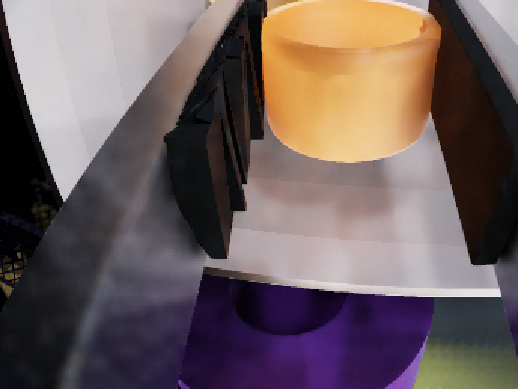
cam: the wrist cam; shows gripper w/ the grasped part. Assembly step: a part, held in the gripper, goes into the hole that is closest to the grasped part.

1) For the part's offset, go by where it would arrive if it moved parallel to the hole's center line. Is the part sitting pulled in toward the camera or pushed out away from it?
Pulled in toward the camera, 5.2 mm.
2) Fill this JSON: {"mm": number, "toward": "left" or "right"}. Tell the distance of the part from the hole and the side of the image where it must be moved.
{"mm": 15.2, "toward": "left"}
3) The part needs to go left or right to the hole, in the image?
Left
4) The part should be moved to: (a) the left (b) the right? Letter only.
a
